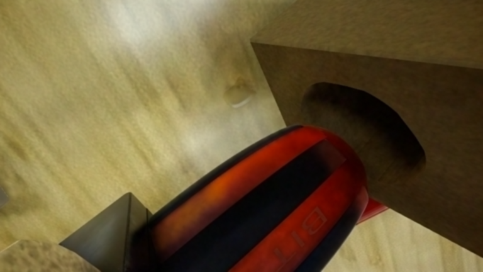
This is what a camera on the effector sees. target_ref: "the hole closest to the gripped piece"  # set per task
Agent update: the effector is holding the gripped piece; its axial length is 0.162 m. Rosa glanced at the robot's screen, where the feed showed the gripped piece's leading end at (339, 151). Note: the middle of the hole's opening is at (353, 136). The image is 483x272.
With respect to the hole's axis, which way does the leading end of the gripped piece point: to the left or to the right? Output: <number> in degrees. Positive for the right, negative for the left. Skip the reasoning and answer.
6
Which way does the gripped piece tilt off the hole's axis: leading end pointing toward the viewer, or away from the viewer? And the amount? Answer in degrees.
Toward, 4 degrees
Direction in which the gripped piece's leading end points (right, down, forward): [0.77, -0.61, 0.16]
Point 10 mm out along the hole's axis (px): (327, 165)
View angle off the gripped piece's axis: 67 degrees
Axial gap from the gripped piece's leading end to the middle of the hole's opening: 5.2 mm
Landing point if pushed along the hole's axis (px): (353, 136)
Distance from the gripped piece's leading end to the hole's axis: 0.3 mm
